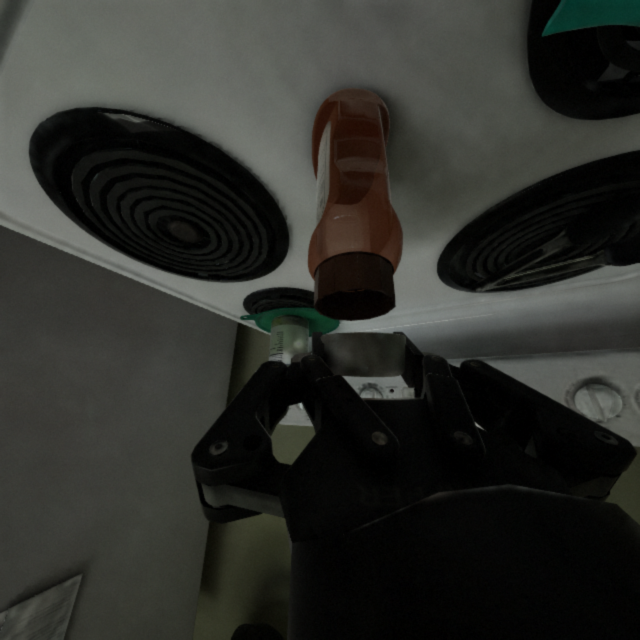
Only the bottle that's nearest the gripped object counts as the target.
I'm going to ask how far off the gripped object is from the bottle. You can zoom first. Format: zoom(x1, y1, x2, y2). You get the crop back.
zoom(260, 270, 410, 420)
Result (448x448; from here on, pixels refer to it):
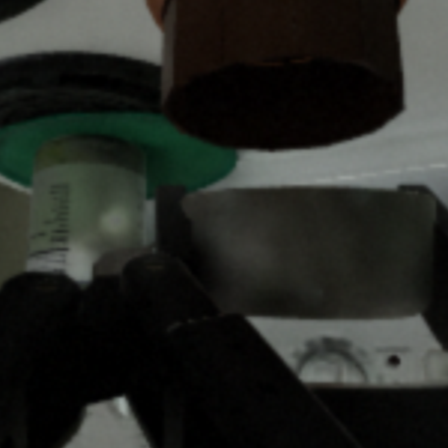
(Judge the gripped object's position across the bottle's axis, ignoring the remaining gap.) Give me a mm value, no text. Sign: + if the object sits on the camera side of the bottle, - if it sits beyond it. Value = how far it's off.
-21.7
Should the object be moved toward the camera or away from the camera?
toward the camera
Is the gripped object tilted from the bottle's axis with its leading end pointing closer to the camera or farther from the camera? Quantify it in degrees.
10 degrees closer
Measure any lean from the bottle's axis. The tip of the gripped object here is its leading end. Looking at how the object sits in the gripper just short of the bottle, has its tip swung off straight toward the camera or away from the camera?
Its tip has swung 10° toward the camera.
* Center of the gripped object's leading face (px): (304, 200)
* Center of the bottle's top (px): (281, 111)
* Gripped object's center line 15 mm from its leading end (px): (305, 269)
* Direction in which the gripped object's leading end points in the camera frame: [0.02, -0.99, 0.17]
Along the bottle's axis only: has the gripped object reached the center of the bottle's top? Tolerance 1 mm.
No
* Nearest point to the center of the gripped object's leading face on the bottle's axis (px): (283, 169)
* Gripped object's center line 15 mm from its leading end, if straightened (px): (306, 268)
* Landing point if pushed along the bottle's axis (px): (301, 148)
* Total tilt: 11 degrees
